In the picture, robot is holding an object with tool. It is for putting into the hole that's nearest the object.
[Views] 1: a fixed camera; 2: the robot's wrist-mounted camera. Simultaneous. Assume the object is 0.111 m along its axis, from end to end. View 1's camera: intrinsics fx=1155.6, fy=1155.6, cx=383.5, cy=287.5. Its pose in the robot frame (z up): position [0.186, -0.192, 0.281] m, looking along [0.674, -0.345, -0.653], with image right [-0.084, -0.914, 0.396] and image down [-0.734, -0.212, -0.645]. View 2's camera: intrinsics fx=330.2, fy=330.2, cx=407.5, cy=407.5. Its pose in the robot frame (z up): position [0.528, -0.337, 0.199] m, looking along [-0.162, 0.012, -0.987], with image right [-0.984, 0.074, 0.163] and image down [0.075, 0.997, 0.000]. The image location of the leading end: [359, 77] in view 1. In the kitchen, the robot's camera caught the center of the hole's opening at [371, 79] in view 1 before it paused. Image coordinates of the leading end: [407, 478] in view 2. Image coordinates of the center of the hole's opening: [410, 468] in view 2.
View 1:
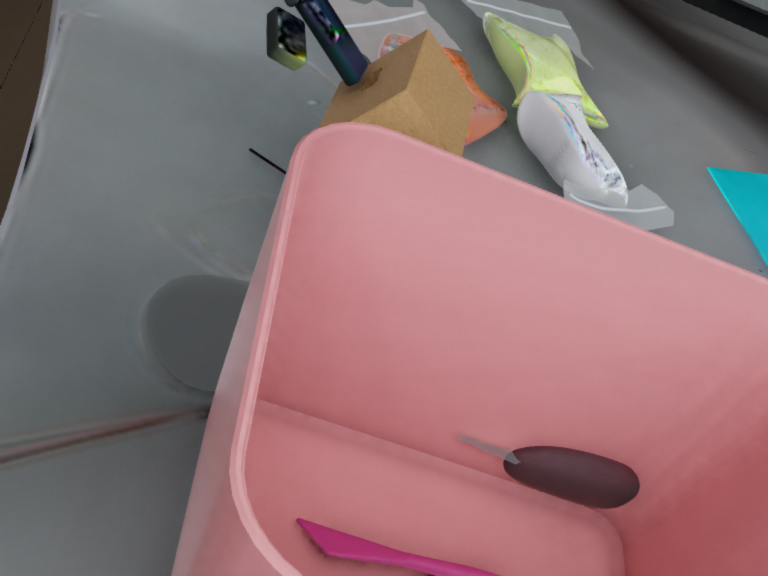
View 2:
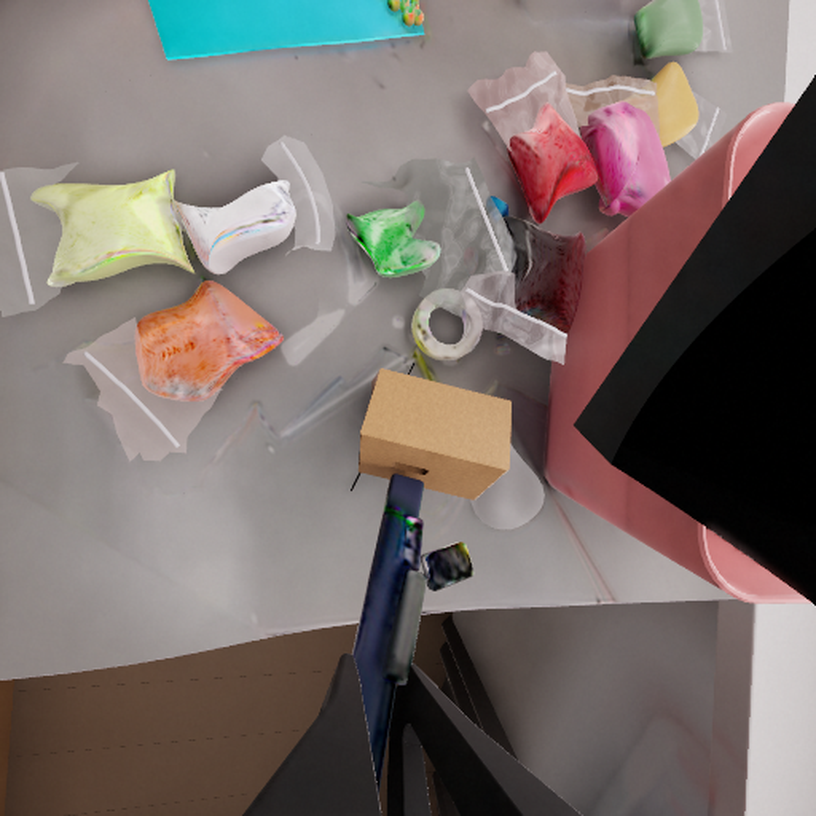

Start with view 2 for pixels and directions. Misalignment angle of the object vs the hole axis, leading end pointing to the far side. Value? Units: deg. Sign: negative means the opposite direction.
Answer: 3
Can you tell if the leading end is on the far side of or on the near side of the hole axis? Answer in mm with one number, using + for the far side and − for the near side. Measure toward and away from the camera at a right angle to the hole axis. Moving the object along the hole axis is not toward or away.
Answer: 3.2
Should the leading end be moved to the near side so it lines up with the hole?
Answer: Yes
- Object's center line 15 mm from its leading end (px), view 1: [335, 40]
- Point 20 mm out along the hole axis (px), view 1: [338, 32]
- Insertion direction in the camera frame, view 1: [0.56, 0.74, 0.37]
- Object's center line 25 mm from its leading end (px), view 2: [395, 540]
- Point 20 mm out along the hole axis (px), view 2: [399, 517]
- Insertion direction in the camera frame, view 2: [0.19, -0.82, 0.54]
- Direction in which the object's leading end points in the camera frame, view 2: [0.19, -0.79, 0.58]
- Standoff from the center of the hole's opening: 3.0 mm
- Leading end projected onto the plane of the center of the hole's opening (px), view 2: [409, 471]
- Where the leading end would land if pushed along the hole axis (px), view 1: [363, 84]
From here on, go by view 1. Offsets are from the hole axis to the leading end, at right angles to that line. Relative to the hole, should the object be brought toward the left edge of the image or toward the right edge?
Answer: It should be brought toward the right edge.
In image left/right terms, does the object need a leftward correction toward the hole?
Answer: No
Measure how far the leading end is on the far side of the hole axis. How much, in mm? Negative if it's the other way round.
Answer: 1.0
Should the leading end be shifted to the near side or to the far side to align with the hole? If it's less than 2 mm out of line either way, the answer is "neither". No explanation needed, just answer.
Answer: neither
